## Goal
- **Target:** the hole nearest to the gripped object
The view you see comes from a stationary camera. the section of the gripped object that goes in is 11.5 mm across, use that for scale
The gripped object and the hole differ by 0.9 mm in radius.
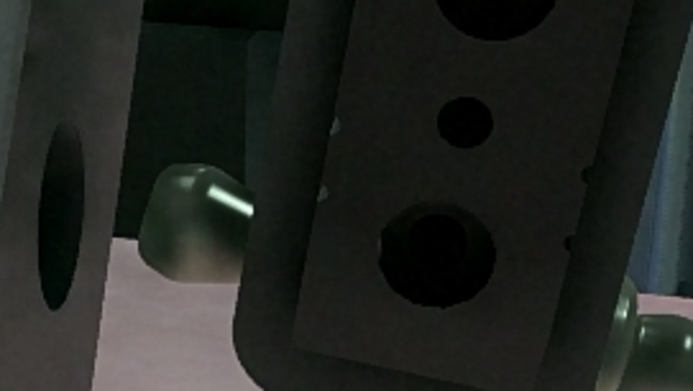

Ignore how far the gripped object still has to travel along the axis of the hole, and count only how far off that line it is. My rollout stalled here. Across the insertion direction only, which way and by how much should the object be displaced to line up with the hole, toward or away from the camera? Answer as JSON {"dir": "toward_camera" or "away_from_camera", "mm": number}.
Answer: {"dir": "toward_camera", "mm": 1.8}

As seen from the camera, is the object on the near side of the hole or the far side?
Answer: far

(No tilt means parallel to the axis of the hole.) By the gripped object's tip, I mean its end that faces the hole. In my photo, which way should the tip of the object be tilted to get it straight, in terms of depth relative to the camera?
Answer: Away from the camera

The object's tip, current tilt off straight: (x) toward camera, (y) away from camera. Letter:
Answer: x

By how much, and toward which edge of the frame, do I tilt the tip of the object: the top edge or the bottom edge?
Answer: 13° toward the bottom edge

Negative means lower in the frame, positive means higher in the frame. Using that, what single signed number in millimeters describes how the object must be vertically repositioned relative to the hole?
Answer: -0.6 mm
